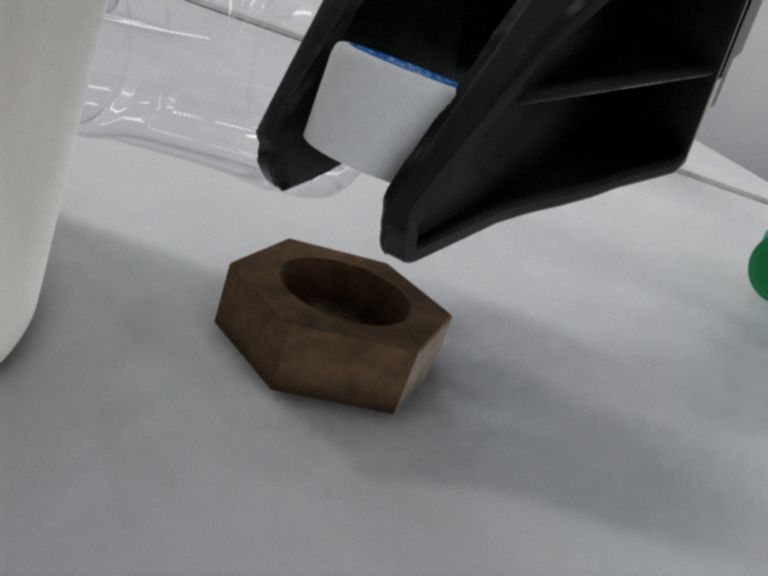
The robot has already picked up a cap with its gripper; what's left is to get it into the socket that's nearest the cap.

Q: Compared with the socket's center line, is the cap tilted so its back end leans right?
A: yes
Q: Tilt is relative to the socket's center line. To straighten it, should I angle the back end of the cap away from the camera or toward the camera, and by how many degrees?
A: Toward the camera, 3 degrees
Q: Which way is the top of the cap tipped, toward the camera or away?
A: away
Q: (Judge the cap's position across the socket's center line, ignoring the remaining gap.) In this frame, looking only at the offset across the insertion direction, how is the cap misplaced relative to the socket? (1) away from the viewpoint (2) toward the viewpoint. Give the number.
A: 2
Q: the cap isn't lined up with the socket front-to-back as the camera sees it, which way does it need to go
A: back, away from the camera
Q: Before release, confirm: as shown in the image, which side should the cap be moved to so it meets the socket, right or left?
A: Right
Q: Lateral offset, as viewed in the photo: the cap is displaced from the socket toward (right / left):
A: Left
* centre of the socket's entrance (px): [346, 289]
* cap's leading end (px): [377, 161]
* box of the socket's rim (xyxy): [279, 257, 411, 325]
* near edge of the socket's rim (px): [337, 317]
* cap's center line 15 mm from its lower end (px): [405, 85]
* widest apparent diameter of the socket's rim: 137 px
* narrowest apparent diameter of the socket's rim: 54 px
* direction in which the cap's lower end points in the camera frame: [-0.35, 0.88, 0.33]
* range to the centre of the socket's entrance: 16.9 cm
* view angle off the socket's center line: 67°
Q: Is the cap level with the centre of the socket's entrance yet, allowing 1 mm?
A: no
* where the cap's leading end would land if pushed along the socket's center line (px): [326, 315]
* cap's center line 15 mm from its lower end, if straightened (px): [403, 85]
